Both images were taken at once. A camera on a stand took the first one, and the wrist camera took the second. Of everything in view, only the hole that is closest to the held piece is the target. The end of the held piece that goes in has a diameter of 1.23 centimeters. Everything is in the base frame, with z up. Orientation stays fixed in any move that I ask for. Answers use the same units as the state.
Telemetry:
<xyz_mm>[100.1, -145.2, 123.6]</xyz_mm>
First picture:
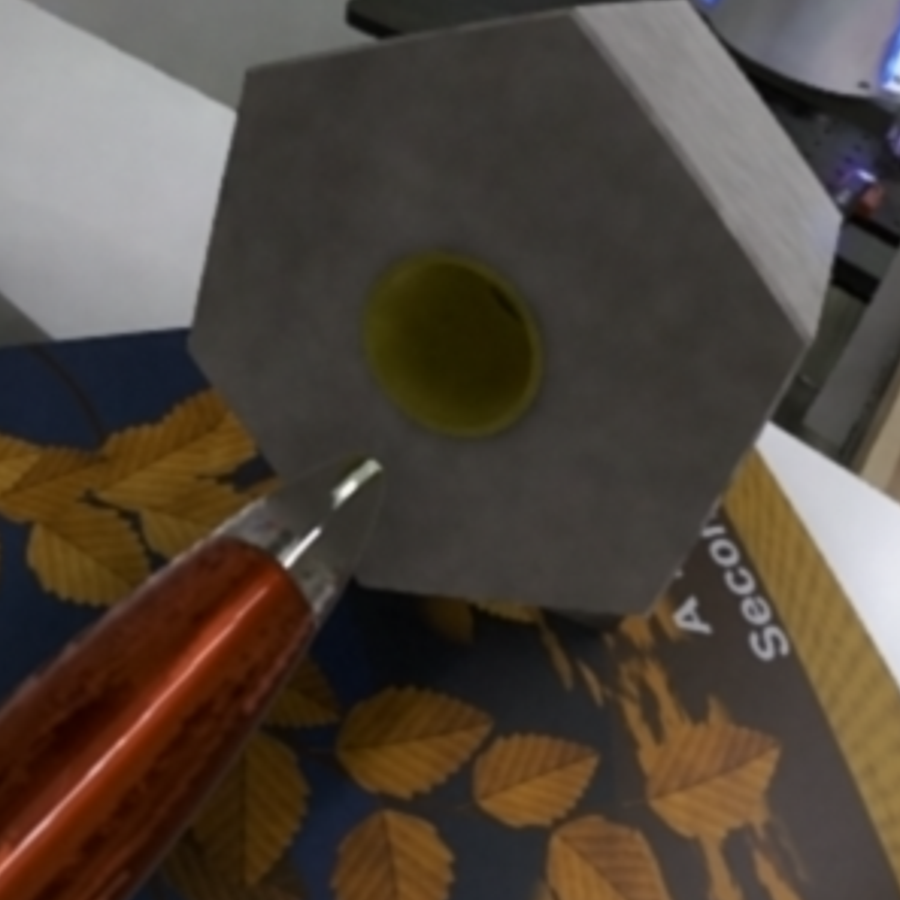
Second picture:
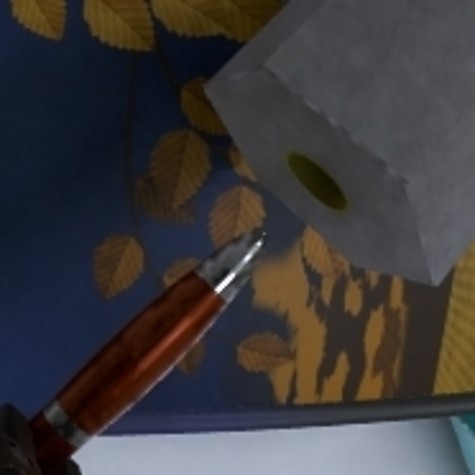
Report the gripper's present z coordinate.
123.6
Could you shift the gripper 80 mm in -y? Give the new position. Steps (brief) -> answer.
Now at [100.1, -145.2, 123.6]
Move by [0.0, -80.0, 0.0]
x: 100.1 + 0.0 = 100.1
y: -145.2 - 80.0 = -225.2
z: 123.6 + 0.0 = 123.6
So: [100.1, -225.2, 123.6]
